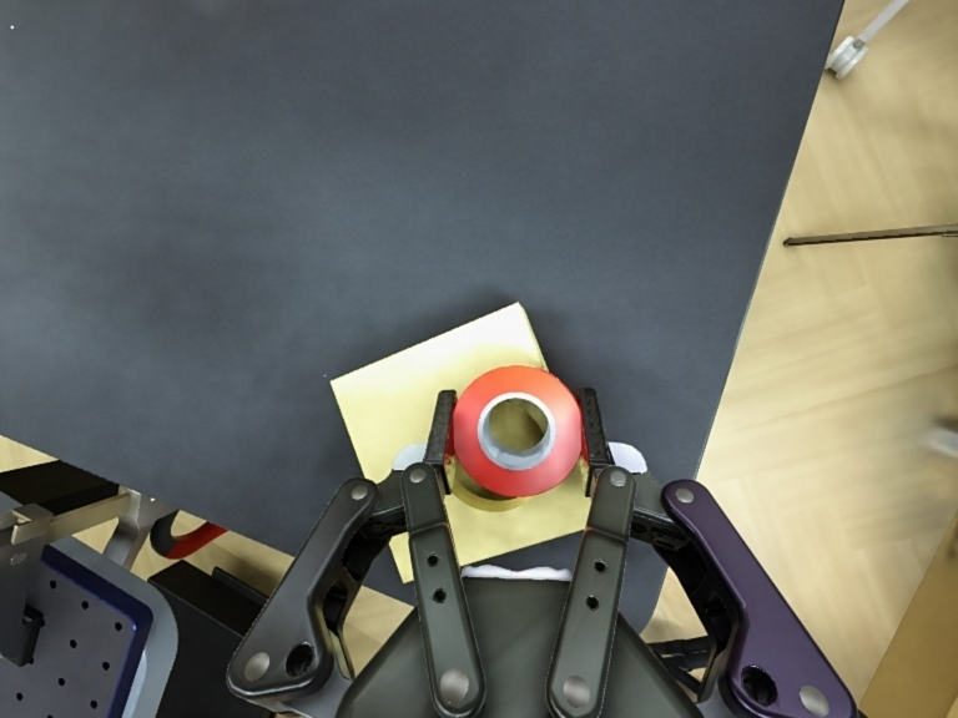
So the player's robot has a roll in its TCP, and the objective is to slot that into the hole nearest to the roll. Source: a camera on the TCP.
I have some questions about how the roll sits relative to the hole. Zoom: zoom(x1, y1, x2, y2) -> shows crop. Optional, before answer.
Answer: zoom(360, 240, 650, 530)
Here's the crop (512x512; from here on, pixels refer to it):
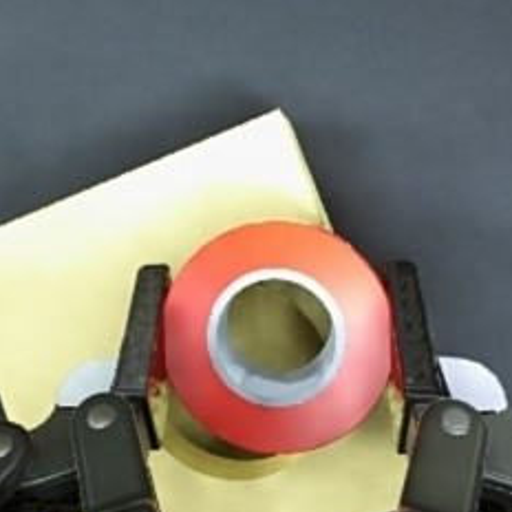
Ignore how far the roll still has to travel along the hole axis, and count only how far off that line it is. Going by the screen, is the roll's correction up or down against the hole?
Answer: The correction is down on the screen.
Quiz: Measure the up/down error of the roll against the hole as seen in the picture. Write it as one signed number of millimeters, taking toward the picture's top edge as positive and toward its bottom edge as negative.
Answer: +17 mm
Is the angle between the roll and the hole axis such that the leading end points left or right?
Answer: left
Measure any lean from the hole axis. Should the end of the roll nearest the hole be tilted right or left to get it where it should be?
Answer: right
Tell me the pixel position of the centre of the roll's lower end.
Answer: (279, 319)
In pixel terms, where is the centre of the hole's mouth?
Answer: (230, 380)
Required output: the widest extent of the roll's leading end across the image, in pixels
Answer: 206
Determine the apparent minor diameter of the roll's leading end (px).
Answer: 200
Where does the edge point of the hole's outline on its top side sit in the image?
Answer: (230, 279)
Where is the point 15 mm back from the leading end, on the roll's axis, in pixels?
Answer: (277, 330)
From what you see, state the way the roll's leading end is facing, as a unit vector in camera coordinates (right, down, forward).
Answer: [0.13, -0.01, 0.99]
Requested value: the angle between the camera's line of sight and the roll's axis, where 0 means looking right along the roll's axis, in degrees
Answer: 10
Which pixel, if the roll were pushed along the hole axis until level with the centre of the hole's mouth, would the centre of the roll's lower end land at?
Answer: (280, 317)
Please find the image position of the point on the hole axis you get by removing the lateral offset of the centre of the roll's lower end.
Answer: (228, 383)
